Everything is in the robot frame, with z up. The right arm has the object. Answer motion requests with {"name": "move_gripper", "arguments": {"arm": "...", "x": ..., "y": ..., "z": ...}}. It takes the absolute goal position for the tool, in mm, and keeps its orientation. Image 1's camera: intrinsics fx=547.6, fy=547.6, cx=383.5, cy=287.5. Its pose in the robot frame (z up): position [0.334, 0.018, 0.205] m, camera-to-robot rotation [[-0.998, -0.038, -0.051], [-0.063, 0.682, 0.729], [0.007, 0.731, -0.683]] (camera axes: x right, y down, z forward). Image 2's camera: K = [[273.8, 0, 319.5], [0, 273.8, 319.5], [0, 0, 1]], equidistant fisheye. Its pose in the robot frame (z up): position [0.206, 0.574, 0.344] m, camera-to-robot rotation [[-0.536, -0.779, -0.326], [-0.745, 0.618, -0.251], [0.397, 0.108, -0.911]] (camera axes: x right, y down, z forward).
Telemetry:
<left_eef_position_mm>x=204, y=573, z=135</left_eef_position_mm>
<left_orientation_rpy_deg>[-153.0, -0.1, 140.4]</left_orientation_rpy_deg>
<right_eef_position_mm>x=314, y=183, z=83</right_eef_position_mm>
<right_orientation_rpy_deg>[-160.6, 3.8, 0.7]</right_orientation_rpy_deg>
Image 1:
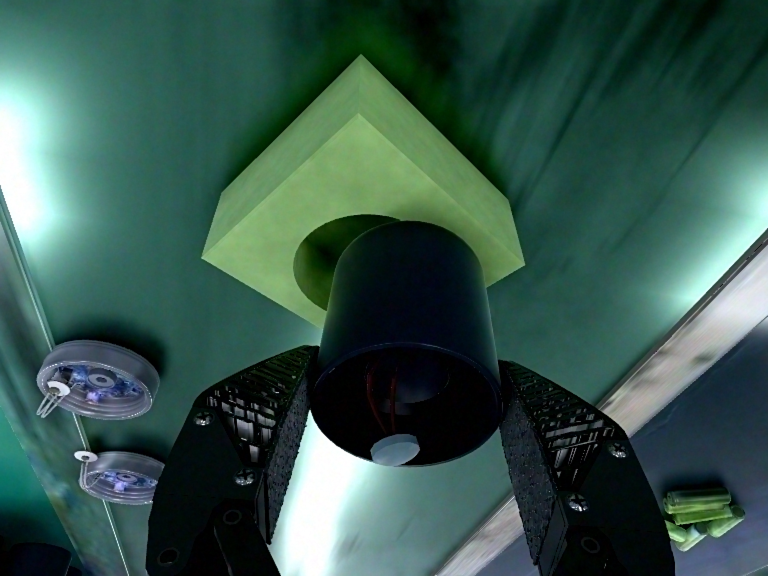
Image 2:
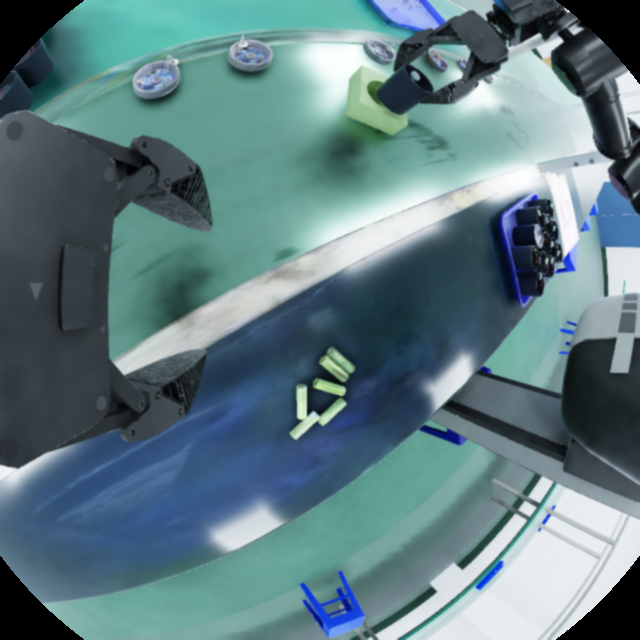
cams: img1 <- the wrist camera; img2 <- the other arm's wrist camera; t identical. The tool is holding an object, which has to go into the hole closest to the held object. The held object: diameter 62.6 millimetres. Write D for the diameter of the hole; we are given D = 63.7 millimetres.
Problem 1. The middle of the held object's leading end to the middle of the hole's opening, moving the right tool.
{"name": "move_gripper", "arguments": {"arm": "right", "x": 331, "y": 183, "z": 78}}
